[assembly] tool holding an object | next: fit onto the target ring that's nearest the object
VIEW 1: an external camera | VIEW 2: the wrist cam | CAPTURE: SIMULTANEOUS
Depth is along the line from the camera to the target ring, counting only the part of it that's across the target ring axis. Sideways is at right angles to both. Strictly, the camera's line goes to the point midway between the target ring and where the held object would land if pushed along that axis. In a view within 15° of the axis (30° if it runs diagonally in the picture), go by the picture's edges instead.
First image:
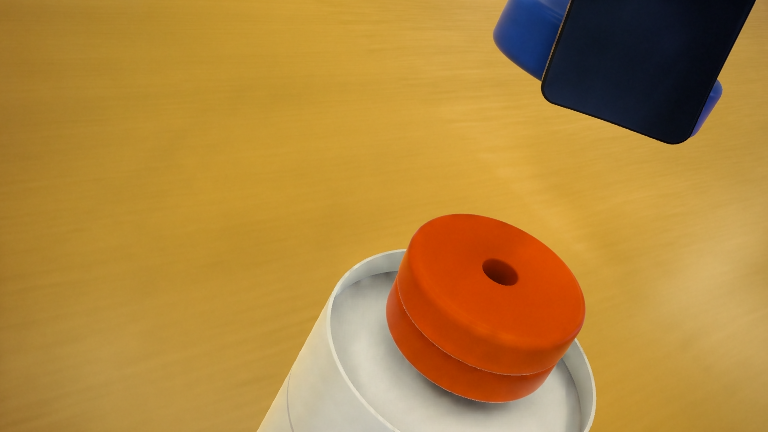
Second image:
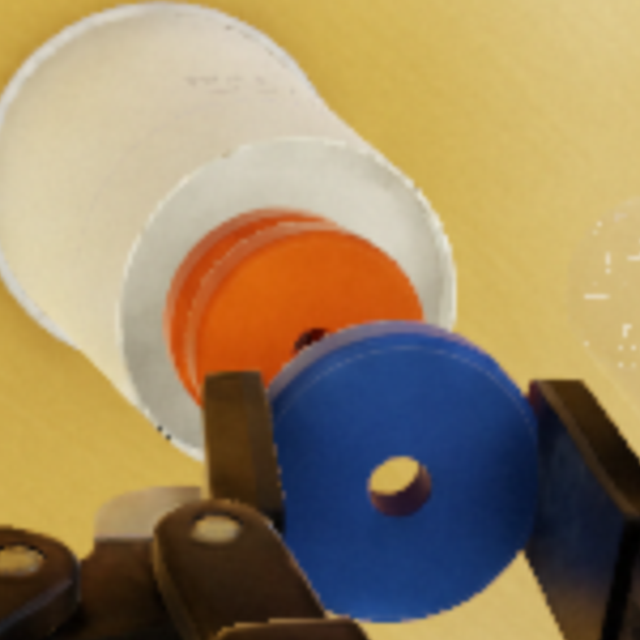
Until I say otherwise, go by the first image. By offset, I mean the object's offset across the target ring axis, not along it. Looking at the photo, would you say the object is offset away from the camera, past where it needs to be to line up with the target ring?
Yes

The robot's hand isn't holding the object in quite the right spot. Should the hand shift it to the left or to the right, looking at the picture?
It should shift it to the right.

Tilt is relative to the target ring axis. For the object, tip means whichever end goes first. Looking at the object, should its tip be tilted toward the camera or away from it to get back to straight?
away

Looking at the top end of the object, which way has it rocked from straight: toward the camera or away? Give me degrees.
Away from the camera, 11°

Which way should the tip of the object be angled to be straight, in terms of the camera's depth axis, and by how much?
Away from the camera, 11°
